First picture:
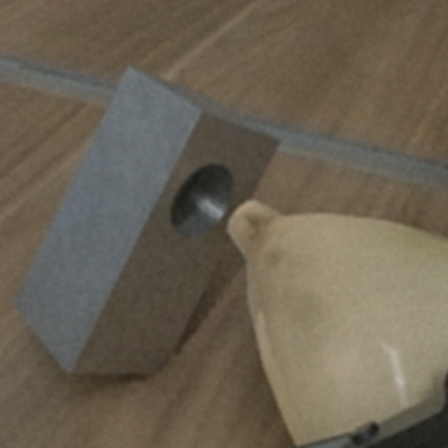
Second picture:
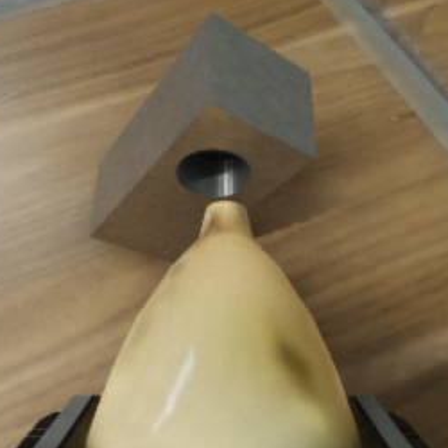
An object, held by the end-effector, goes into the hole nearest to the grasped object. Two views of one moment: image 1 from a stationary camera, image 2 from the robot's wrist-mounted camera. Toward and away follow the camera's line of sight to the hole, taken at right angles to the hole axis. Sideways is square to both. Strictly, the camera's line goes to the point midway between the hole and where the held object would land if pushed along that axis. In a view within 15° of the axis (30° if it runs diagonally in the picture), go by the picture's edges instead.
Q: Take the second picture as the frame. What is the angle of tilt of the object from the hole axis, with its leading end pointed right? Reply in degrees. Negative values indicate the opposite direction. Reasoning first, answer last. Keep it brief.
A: Leading end at (226, 207)
50 mm back along its center line: (224, 375)
If it were straight, that would be at (225, 369)
The difference has a component of 0.0 px left
At about 3.79 px/mm, that's 0.0 / 3.79 = 0.0 mm
Its tail end leans asin(0.0 / 50) = 0° that way
Answer: 0
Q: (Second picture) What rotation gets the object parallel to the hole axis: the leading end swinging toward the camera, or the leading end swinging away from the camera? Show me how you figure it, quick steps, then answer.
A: If it were straight, the object would be seen about 56° from end-on
It's seen about 63° from end-on
Its tail end leans 63 - 56 = 7° away from the camera, so its leading end points toward the camera
Answer: away
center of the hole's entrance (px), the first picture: (203, 200)
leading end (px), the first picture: (241, 215)
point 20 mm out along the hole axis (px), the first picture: (250, 235)
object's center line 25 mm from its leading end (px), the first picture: (305, 273)
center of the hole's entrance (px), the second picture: (214, 174)
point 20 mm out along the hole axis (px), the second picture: (212, 229)
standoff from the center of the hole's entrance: 12.2 mm
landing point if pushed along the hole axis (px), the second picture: (226, 174)
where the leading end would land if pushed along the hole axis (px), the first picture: (213, 195)
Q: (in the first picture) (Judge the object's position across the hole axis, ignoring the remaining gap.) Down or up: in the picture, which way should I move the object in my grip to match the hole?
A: down
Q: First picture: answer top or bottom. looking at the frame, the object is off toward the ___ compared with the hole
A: top
